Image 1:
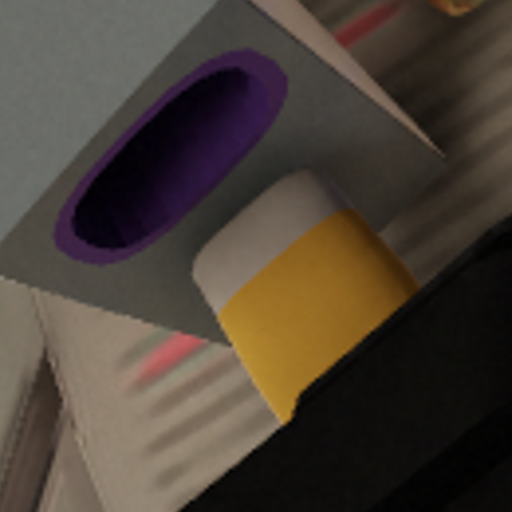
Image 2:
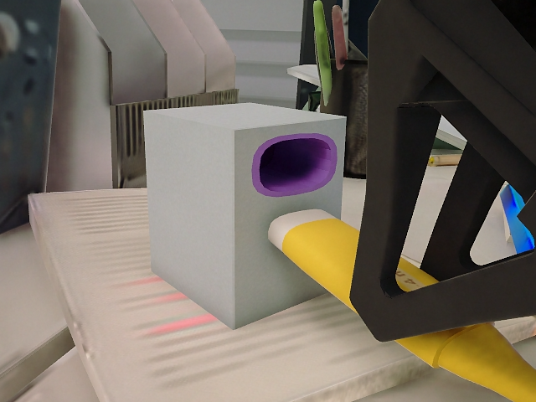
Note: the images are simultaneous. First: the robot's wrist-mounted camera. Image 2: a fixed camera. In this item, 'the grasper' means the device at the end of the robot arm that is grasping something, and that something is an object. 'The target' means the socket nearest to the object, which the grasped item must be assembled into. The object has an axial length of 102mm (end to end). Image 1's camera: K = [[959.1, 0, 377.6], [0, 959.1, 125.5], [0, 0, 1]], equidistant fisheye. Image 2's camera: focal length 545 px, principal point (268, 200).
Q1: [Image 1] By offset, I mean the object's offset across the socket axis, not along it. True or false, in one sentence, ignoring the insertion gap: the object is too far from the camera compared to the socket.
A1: True, it is too far from the camera.
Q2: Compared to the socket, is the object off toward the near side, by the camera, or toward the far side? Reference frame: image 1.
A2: Toward the far side, 20 mm.
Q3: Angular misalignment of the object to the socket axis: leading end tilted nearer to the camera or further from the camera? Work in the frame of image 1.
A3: Nearer
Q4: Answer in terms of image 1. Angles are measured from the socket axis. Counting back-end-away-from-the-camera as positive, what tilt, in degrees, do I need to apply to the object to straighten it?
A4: -11 degrees
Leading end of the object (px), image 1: (254, 217)
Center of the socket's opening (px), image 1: (170, 163)
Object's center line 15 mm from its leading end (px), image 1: (309, 296)
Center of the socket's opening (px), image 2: (297, 164)
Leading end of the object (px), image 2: (295, 224)
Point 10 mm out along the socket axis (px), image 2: (318, 170)
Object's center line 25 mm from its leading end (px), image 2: (346, 259)
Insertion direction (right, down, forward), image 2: [-0.65, -0.22, 0.73]
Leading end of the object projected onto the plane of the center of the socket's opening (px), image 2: (293, 223)
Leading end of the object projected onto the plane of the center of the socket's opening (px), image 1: (249, 211)
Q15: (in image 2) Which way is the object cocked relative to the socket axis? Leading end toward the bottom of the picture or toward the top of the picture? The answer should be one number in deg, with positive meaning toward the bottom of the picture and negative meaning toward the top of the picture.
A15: -11
